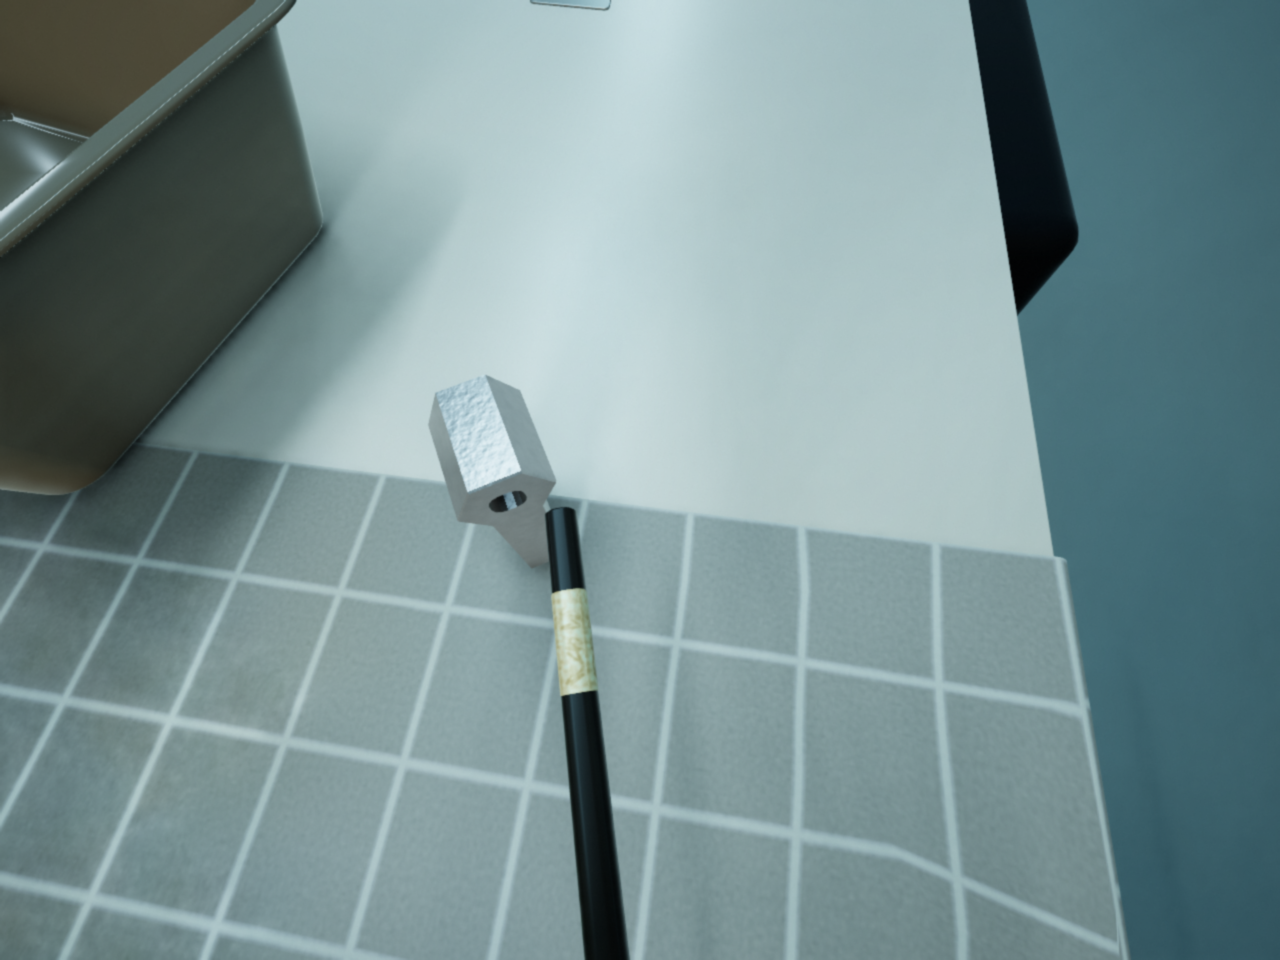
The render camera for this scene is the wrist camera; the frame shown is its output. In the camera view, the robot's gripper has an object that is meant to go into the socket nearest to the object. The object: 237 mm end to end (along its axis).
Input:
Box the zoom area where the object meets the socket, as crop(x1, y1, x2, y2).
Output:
crop(390, 350, 730, 690)
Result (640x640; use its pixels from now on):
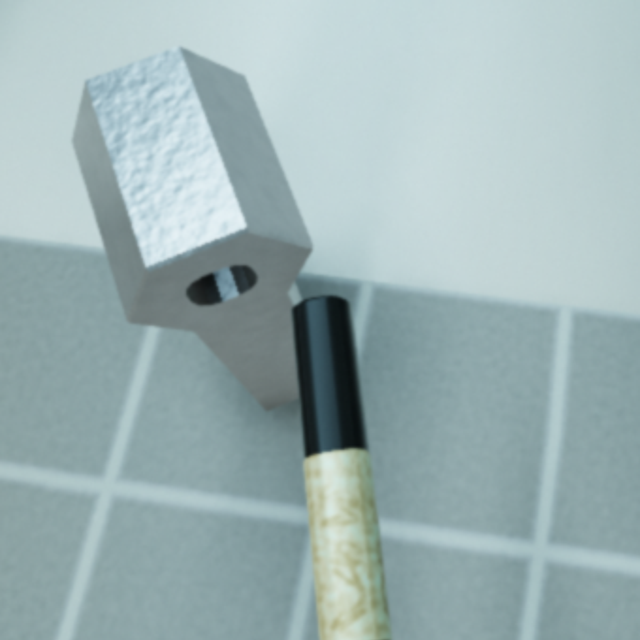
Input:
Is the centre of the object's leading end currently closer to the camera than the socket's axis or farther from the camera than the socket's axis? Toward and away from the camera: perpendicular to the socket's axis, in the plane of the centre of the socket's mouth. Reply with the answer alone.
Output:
Closer
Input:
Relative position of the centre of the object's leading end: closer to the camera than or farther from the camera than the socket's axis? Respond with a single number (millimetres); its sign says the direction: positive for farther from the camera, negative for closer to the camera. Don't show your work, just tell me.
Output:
-15
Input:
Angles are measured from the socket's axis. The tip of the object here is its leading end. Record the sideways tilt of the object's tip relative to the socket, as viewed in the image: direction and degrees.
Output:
Right, 14°
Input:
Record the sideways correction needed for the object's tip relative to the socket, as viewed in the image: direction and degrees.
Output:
Left, 14°
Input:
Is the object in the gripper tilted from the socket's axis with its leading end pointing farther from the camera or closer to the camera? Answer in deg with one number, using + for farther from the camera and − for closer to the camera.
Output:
-3
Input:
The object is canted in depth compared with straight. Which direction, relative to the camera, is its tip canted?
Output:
Toward the camera
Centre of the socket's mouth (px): (222, 285)
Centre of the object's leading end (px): (321, 304)
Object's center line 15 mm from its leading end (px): (333, 424)
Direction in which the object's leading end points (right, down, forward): [-0.15, -0.91, 0.39]
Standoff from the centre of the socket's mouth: 15 mm
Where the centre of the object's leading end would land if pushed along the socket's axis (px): (282, 207)
